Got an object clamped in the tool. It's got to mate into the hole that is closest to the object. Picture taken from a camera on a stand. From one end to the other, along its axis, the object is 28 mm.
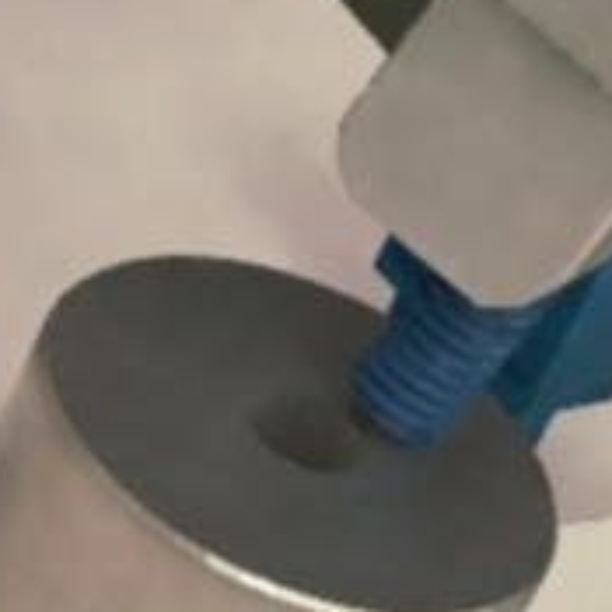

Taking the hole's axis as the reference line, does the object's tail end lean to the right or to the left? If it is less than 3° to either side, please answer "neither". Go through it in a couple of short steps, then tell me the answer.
Lower end at (391, 407)
10 mm back along its center line: (475, 304)
If it were straight, that would be at (449, 298)
The difference has a component of 25.7 px to the right
At about 14.48 px/mm, that's 25.7 / 14.48 = 1.8 mm
Its tail end leans asin(1.8 / 10) = 10° that way, so its lower end points to the left
So: Right

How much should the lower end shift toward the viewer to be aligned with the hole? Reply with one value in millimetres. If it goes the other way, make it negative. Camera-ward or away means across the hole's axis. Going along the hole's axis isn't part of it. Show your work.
Lower end at (391, 407), hole at (305, 431)
Gap along the axis ≈ 1.1 mm
Pushed straight in, it lands at (385, 419)
Its miss has a component of 46.7 px away from the viewer
Scale that way ≈ 7.64 px/mm
Offset = 46.7 / 7.64 = 6.1 mm
So: 6.1

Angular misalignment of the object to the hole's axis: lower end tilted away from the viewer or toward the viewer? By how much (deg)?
8° toward

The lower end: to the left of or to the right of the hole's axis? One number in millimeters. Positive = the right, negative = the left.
4.5
